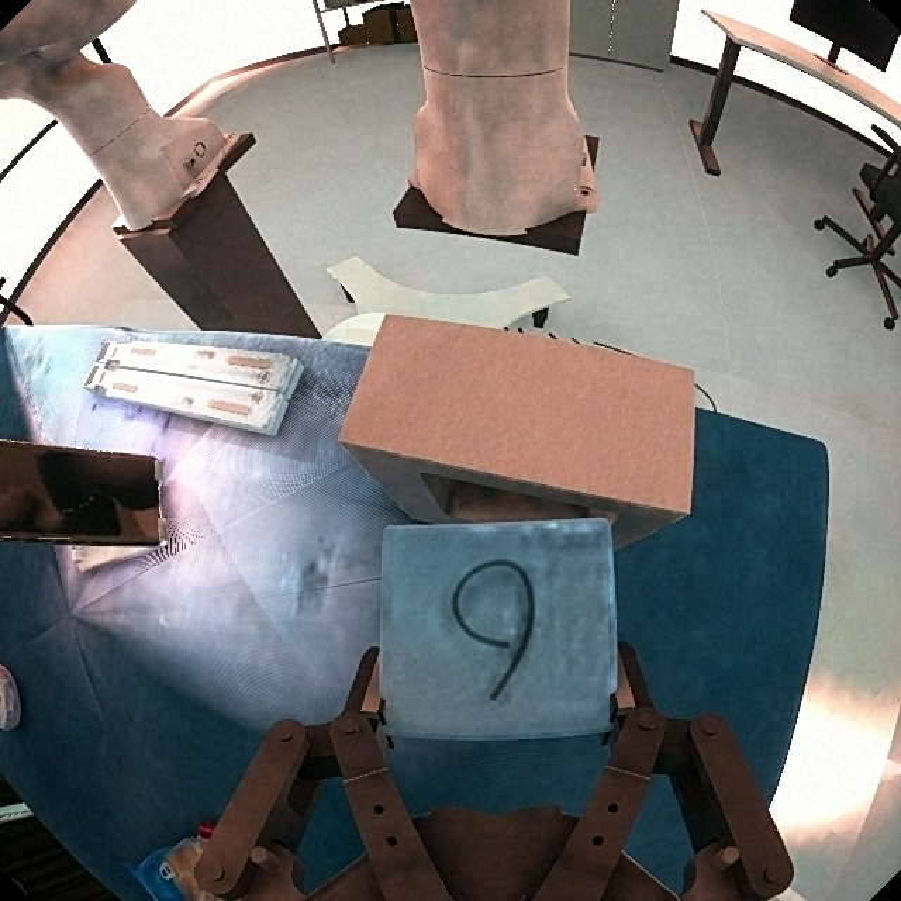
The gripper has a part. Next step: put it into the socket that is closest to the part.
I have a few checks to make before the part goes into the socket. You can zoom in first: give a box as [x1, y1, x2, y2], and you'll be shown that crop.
[180, 320, 690, 830]
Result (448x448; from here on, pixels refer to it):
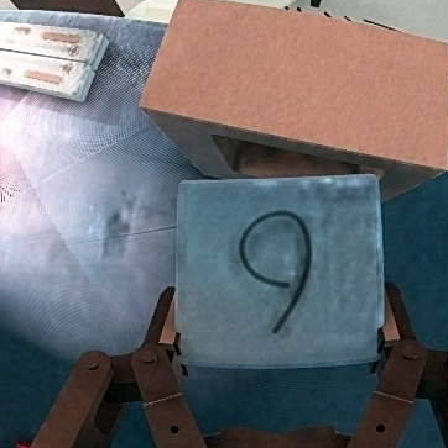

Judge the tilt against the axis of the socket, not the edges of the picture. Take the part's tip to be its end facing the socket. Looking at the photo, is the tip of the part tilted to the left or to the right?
To the left.

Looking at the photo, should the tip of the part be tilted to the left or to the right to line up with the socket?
To the right.

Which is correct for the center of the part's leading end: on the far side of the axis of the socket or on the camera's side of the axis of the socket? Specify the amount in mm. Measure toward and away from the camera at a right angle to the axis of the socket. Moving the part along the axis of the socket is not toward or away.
Can't tell exactly from this view: somewhere between 20.0 mm to the camera's side and 7.0 mm to the camera's side. A closer look or another angle would help.

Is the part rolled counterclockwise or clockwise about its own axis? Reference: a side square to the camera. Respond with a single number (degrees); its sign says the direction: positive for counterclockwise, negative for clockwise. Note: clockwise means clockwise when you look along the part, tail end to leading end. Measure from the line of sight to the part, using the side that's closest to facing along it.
0

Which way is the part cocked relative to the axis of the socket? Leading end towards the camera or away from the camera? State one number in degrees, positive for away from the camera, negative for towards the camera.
-4

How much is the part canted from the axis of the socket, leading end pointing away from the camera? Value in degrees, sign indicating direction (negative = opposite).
-4
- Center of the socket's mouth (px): (296,171)
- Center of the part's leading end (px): (279,187)
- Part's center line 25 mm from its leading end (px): (280,245)
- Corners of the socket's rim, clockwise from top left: (209,132), (391,170), (354,197), (231,170)
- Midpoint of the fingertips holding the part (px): (279,290)
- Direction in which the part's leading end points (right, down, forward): [-0.01, -0.96, 0.29]
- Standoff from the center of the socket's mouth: 11.9 mm
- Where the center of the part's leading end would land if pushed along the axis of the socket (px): (285,160)
